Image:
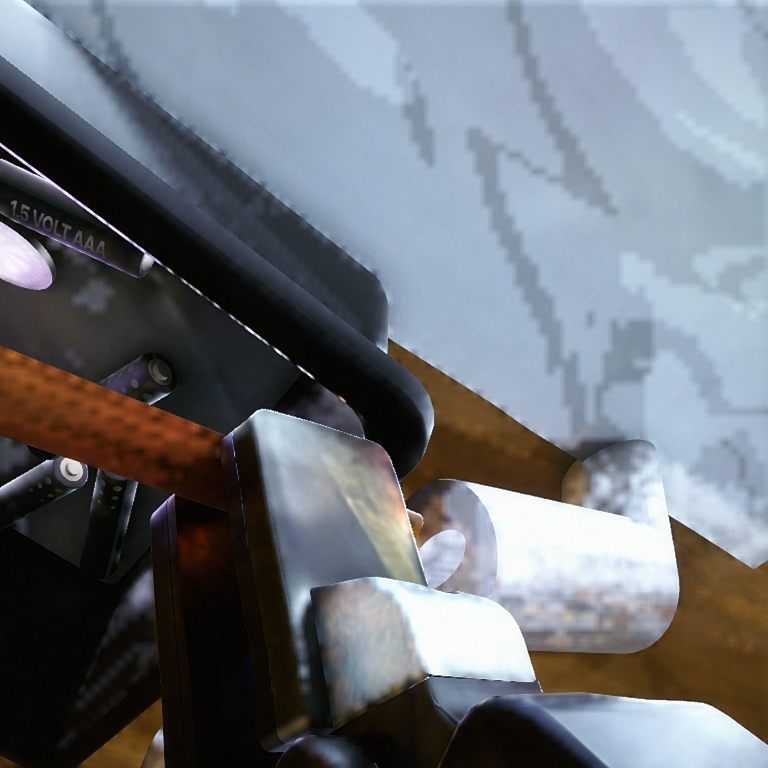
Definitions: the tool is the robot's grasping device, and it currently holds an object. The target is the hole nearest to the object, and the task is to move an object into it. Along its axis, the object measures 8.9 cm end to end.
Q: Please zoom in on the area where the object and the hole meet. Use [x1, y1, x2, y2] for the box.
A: [100, 270, 540, 710]
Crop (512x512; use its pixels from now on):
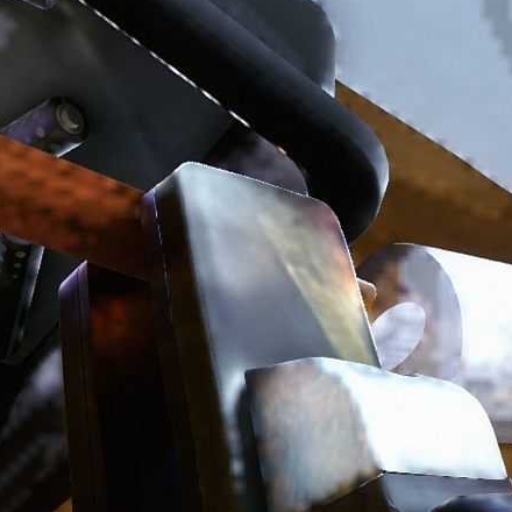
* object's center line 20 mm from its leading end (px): (221, 265)
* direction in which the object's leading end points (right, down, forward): [0.75, 0.38, 0.54]
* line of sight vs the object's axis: 52°
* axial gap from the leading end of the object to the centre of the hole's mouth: 10.7 mm
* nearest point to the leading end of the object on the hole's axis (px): (332, 330)
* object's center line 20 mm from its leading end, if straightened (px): (218, 293)
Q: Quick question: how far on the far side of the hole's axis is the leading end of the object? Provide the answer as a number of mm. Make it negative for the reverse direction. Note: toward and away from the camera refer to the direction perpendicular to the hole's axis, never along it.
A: -2.9
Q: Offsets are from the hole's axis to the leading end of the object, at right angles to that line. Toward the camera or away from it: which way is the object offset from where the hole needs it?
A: Toward
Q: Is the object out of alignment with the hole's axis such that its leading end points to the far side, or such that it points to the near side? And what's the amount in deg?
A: near side, 2°
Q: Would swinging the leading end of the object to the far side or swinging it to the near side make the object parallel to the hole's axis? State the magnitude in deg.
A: far side, 2°
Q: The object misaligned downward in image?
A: No
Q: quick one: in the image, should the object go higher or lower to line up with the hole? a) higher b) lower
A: b
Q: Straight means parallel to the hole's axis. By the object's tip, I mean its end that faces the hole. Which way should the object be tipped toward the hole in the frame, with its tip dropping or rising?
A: rising
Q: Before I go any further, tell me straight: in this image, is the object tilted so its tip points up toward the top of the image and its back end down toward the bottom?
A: No
